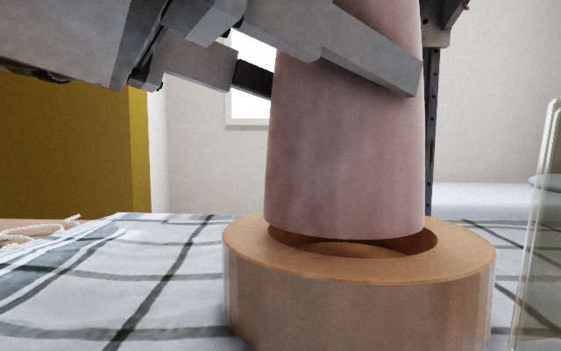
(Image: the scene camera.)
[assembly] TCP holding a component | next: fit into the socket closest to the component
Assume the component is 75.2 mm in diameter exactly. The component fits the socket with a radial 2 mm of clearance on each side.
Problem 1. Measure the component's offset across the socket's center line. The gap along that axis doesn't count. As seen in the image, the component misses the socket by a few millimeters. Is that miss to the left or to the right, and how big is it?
To the left, 4.1 mm

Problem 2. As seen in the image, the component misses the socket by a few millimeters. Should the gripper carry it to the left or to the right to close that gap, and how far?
To the right, 4.1 mm

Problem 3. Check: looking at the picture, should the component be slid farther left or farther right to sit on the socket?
Farther right
